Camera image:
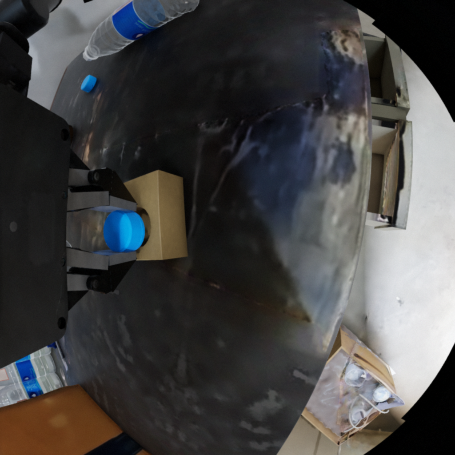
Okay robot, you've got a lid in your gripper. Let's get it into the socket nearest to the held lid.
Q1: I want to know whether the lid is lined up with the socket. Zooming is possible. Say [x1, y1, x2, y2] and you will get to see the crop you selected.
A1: [80, 180, 180, 280]
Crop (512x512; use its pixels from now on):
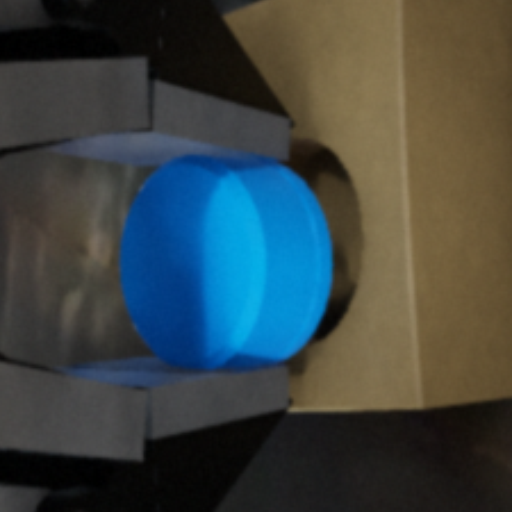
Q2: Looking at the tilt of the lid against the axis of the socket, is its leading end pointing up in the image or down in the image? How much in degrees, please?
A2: Up, 1°
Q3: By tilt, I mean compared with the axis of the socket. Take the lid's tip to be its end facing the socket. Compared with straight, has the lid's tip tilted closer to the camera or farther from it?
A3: Farther from the camera.
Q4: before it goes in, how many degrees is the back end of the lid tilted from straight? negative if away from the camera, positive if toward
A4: +9°
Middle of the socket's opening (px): [292, 242]
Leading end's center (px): [256, 262]
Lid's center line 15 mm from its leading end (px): [184, 263]
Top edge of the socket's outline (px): [296, 137]
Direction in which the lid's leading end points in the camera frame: [0.31, 0.01, 0.95]
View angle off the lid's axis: 43°
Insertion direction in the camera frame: [0.45, 0.02, 0.89]
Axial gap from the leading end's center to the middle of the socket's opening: 6.9 mm
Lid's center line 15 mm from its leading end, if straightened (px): [173, 261]
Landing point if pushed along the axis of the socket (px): [292, 263]
